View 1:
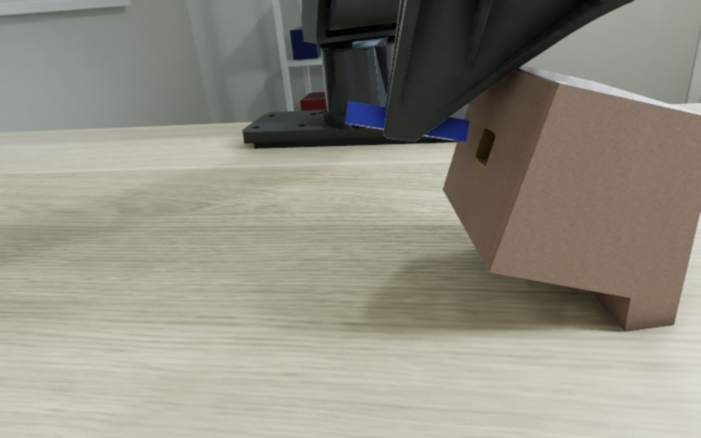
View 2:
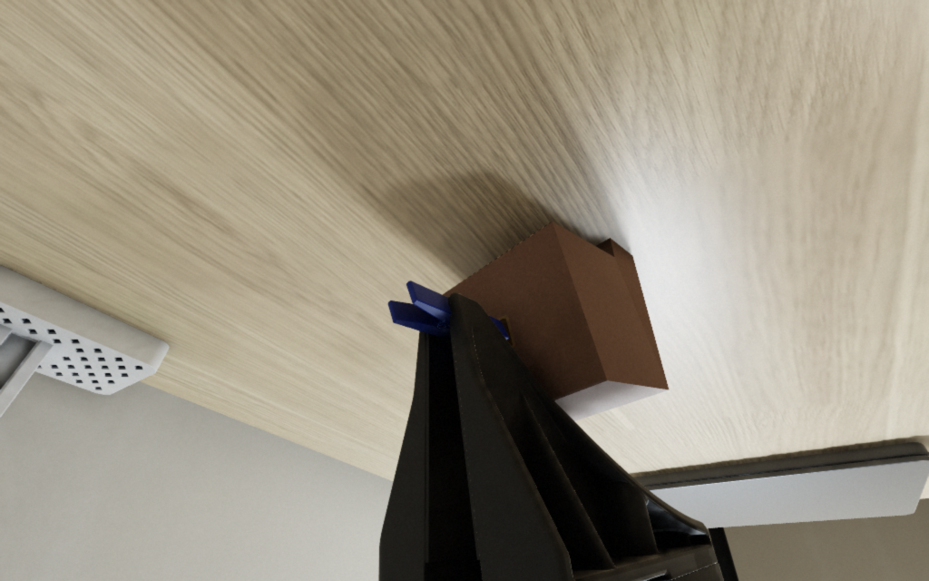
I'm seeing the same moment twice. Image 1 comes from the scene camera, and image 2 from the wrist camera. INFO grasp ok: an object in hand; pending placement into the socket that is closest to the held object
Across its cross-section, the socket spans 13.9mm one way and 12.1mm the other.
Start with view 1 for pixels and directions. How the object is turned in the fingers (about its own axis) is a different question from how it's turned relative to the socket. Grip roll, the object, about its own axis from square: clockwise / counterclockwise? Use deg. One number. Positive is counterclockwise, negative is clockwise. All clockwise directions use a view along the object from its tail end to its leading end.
18

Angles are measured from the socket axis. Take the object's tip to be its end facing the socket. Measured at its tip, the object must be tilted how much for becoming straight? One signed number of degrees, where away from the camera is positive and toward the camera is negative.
+5°

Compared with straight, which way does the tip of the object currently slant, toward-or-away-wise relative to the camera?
Toward the camera

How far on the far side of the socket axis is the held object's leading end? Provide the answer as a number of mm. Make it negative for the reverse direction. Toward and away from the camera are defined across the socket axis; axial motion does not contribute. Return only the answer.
5.3

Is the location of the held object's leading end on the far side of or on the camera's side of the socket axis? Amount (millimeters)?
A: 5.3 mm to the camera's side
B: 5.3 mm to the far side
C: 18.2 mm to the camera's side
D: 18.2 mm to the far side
B

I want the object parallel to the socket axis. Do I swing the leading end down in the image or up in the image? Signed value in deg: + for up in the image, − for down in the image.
-3

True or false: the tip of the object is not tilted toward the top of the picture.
False

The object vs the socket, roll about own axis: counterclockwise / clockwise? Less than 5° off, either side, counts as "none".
counterclockwise
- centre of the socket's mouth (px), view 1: (485, 146)
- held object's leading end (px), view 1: (465, 131)
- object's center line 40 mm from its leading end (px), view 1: (359, 114)
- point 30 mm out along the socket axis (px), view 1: (405, 129)
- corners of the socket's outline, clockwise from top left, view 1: (485, 126), (496, 135), (485, 167), (475, 156)
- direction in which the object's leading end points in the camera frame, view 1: [0.99, 0.15, 0.01]
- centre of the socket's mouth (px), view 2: (495, 339)
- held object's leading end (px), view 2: (496, 337)
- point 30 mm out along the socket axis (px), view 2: (436, 326)
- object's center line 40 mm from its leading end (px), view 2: (413, 305)
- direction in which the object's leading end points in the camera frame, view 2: [0.66, 0.30, 0.69]
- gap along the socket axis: 6.9 mm
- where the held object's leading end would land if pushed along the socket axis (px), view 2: (509, 339)
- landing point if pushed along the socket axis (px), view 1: (483, 135)
